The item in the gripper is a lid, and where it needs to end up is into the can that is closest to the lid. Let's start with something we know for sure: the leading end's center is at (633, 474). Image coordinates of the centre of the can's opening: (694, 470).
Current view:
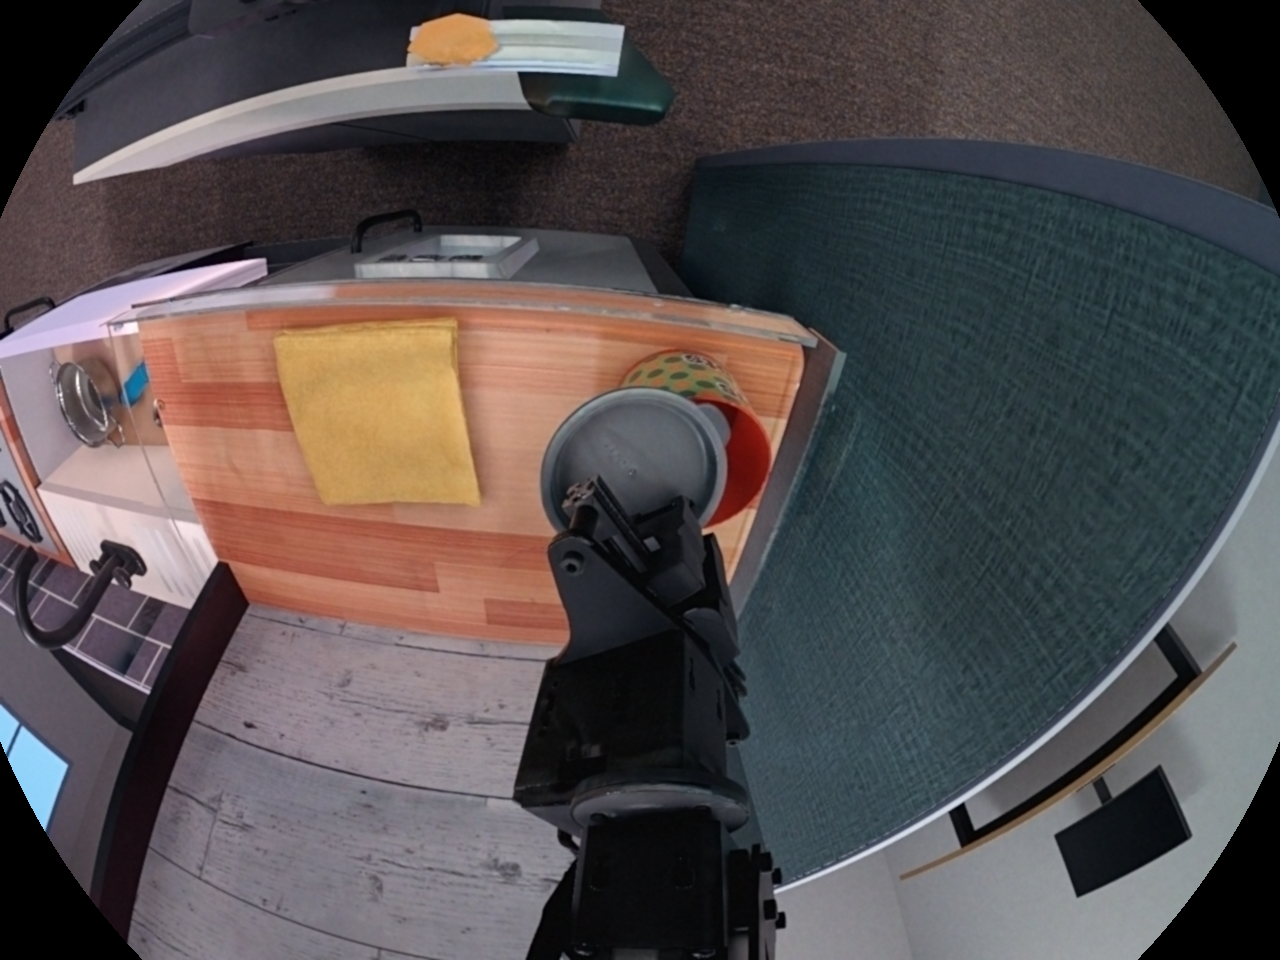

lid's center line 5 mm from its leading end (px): (636, 480)
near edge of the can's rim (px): (682, 400)
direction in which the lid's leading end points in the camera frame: [-0.23, -0.40, 0.89]
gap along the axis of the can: 15 mm
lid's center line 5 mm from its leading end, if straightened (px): (634, 483)
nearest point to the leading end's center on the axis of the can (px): (701, 492)
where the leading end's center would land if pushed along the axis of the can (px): (630, 453)

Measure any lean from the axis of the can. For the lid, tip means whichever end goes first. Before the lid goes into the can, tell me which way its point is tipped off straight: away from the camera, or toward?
Away

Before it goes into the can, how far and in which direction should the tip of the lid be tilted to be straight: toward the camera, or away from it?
8° toward the camera

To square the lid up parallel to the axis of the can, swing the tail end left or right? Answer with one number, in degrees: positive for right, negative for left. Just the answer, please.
-11

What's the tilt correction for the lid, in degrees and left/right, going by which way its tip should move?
11° right

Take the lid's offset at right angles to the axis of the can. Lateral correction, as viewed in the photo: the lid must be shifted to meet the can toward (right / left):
Right

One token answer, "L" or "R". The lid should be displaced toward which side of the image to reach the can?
R

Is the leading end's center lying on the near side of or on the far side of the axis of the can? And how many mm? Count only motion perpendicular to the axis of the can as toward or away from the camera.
near side, 14 mm

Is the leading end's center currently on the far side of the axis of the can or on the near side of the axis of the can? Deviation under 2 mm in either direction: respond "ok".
near side
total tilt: 14°
